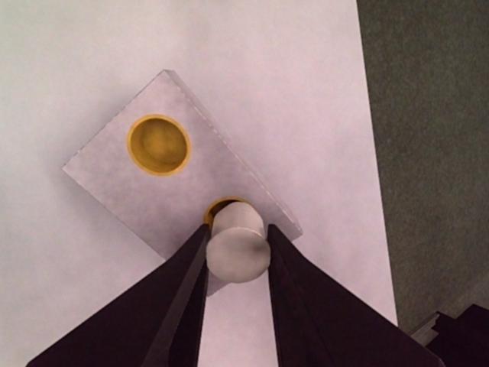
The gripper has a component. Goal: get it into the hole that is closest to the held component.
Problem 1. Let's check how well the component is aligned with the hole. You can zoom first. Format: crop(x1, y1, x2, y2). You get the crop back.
crop(170, 160, 300, 290)
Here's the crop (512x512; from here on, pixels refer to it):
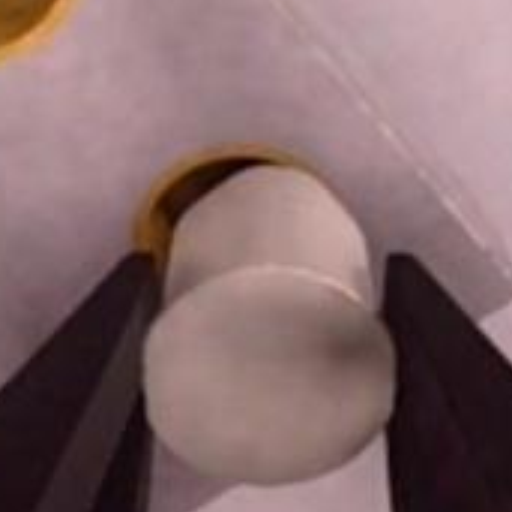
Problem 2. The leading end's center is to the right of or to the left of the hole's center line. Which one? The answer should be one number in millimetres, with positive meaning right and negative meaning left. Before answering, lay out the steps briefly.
Leading end at [268, 254], hole at [241, 244]
Gap along the axis ≈ 2.3 mm
Pushed straight in, it lands at [268, 244]
Its miss has a component of 27.6 px right
Scale that way ≈ 7.83 px/mm
Offset = 27.6 / 7.83 = 3.5 mm
Answer: 3.5
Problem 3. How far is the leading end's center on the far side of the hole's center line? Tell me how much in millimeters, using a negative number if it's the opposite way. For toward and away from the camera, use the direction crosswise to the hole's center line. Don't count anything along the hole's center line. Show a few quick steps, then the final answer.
Leading end at [268, 254], hole at [241, 244]
Gap along the axis ≈ 2.3 mm
Pushed straight in, it lands at [268, 244]
Its miss has a component of 0.0 px to the far side
Scale that way ≈ 6.87 px/mm
Offset = 0.0 / 6.87 = 0.0 mm
Answer: 0.0
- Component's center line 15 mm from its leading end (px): [268, 321]
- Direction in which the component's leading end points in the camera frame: [-0.02, -0.36, 0.93]
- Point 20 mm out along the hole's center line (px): [237, 337]
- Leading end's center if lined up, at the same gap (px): [240, 254]
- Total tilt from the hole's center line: 1°
